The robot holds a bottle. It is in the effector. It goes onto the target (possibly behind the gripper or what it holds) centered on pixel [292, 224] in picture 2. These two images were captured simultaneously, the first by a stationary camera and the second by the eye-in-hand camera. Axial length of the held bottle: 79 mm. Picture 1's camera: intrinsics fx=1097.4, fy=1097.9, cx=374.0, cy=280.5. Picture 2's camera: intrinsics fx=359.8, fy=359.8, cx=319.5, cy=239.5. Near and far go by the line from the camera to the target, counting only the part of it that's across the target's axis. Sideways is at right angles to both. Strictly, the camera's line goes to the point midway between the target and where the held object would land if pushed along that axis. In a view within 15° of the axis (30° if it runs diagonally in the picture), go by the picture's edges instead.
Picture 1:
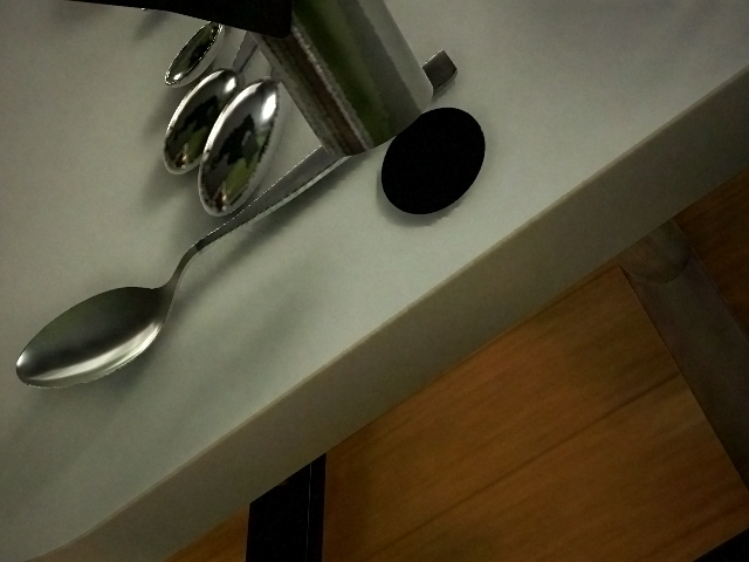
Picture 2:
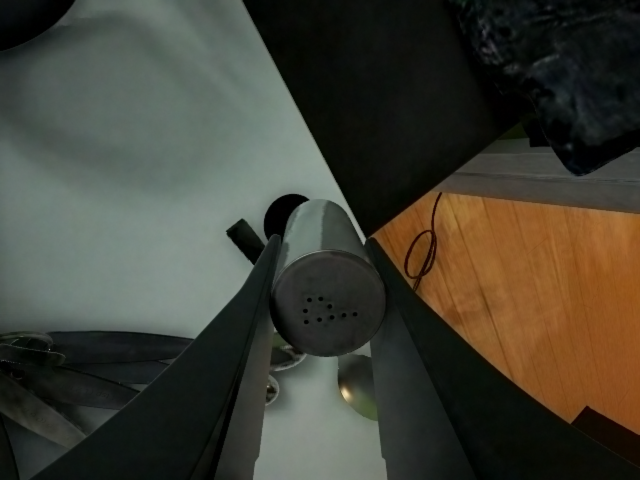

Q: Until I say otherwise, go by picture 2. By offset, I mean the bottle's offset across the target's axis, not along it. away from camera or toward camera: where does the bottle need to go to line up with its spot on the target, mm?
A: toward camera, 1.7 mm
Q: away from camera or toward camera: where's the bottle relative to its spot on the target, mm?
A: away from camera, 1.7 mm
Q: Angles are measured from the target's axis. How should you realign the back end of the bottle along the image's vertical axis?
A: Tilt it up
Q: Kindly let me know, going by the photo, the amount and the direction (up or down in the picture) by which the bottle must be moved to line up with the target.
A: Down, 1.1 mm
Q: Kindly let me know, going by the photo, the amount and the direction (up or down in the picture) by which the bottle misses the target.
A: Up, 1.1 mm
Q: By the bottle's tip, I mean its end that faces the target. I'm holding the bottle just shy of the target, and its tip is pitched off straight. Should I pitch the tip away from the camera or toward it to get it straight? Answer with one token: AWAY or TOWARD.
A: TOWARD
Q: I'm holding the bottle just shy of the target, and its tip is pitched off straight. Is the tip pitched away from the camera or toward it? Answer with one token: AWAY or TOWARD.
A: AWAY
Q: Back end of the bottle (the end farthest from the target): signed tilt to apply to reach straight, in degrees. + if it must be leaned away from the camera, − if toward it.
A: 22°
